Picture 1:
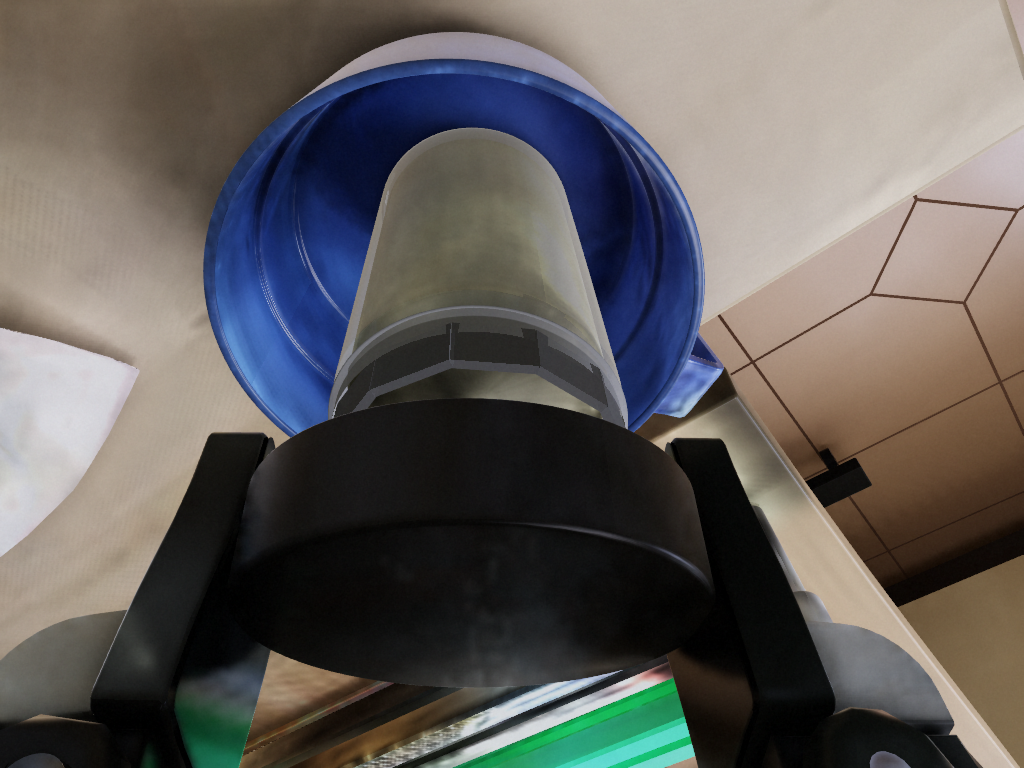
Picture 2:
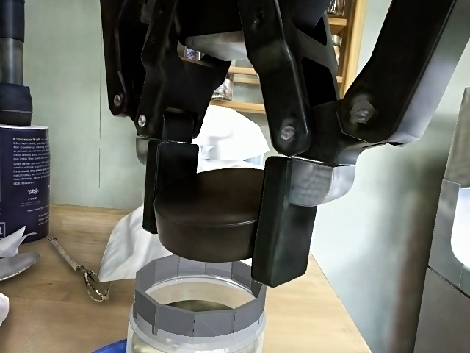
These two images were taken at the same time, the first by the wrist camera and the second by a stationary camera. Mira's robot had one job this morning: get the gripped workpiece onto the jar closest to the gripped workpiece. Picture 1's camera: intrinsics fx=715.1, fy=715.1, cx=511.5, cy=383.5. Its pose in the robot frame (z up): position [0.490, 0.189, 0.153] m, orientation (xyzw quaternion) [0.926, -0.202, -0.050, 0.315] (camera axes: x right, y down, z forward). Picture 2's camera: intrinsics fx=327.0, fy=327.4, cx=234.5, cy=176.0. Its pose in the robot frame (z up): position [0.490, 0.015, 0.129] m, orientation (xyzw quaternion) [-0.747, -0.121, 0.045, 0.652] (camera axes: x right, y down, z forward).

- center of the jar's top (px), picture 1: (479, 483)
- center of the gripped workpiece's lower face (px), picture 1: (475, 519)
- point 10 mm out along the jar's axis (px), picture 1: (479, 534)
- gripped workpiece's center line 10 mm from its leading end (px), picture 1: (475, 600)
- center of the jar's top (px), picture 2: (201, 277)
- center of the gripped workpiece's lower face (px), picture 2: (227, 222)
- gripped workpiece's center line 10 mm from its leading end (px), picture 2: (224, 198)
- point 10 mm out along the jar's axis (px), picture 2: (204, 250)
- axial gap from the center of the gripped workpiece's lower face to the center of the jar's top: 18 mm
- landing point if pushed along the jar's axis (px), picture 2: (223, 267)
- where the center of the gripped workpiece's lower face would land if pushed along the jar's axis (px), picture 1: (476, 423)
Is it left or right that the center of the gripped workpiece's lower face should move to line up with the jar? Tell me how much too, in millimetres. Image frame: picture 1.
1 mm right
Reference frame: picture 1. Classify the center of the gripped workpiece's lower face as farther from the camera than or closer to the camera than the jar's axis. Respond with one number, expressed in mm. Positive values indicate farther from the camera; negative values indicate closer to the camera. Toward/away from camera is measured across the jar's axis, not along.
-12
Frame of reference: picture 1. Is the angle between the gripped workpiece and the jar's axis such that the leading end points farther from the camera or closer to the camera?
closer
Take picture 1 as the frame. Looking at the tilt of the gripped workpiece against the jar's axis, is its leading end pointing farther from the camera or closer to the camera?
closer
